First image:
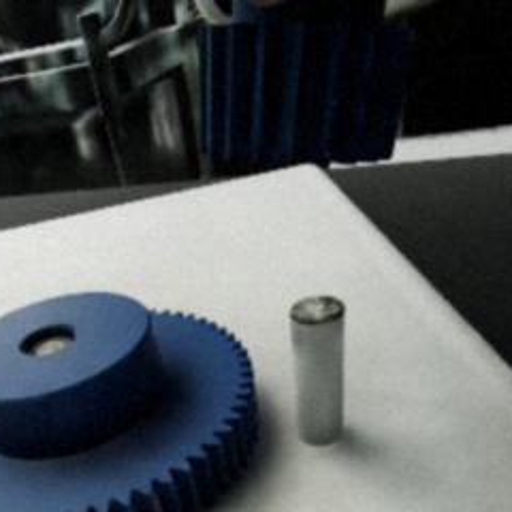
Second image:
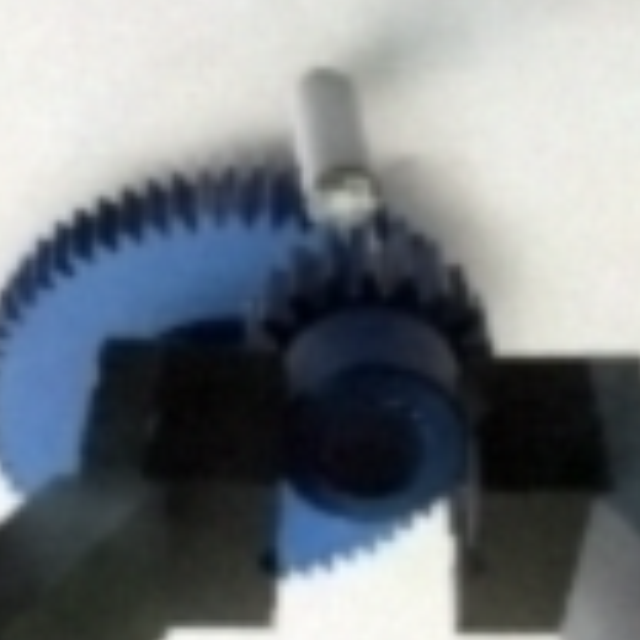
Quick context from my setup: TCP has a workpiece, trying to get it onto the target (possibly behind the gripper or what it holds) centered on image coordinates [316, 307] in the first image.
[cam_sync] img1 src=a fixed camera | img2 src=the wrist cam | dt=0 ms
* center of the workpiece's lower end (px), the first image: (294, 153)
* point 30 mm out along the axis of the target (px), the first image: (309, 18)
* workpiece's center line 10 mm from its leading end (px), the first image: (305, 35)
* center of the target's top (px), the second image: (344, 200)
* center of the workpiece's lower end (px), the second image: (365, 330)
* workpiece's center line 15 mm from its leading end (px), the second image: (370, 413)
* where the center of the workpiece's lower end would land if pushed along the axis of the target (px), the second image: (342, 217)
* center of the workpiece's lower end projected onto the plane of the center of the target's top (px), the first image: (302, 310)

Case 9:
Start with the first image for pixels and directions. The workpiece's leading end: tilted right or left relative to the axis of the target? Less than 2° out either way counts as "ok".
left

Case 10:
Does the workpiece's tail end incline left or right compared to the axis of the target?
right

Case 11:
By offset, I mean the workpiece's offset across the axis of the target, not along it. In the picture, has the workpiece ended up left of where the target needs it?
Yes

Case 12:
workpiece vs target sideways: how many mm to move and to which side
2.0 mm, right

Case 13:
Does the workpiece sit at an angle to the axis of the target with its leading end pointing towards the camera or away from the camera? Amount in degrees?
8° towards
